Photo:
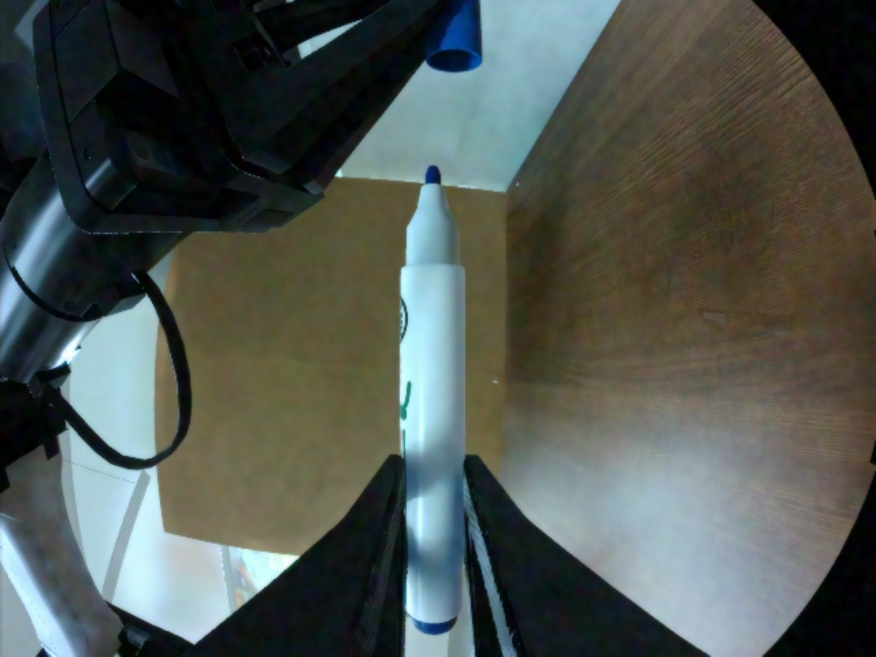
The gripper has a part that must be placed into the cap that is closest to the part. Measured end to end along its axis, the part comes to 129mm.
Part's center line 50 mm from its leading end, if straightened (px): [431, 354]
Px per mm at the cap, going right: 3.7
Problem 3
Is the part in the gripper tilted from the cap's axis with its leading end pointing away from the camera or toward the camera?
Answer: Away
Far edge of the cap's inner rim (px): [453, 71]
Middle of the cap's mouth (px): [454, 60]
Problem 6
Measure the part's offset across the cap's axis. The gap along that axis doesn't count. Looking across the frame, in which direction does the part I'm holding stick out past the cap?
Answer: To the left.
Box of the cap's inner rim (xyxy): [428, 49, 478, 71]
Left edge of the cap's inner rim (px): [428, 60]
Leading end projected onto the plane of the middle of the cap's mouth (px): [434, 61]
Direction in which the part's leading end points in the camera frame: [0.00, -1.00, 0.02]
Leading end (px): [433, 165]
